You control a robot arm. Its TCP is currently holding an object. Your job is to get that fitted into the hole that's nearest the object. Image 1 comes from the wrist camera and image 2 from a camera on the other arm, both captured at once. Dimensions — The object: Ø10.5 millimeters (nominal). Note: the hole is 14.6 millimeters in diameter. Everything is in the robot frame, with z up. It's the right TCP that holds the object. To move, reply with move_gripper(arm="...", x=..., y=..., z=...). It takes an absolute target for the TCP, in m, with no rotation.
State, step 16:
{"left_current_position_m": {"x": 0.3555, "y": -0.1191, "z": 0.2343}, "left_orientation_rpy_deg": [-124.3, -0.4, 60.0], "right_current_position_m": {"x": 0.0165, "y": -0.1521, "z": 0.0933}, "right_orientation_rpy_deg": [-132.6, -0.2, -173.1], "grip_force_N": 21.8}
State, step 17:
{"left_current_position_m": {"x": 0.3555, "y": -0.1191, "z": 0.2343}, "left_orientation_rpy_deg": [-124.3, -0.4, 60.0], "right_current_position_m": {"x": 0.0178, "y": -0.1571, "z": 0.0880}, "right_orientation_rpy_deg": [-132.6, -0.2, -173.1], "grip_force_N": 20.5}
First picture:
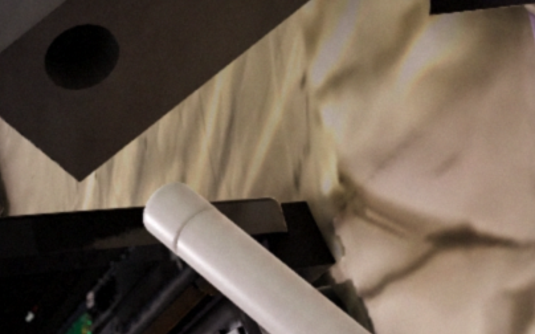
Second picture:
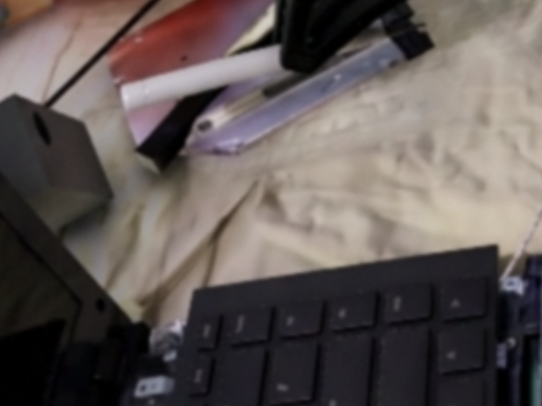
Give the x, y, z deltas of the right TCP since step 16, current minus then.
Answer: {"x": 0.0013, "y": -0.0050, "z": -0.0053}
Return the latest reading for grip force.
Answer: 20.5 N
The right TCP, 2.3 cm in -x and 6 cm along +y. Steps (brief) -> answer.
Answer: Now at {"x": 0.0178, "y": -0.1571, "z": 0.0880}
Move by {"x": -0.0230, "y": 0.0600, "z": 0.0000}
x: 0.0178 - 0.0230 = -0.0052
y: -0.1571 + 0.0600 = -0.0971
z: 0.0880 + 0.0000 = 0.0880
Answer: move_gripper(arm="right", x=-0.0052, y=-0.0971, z=0.0880)
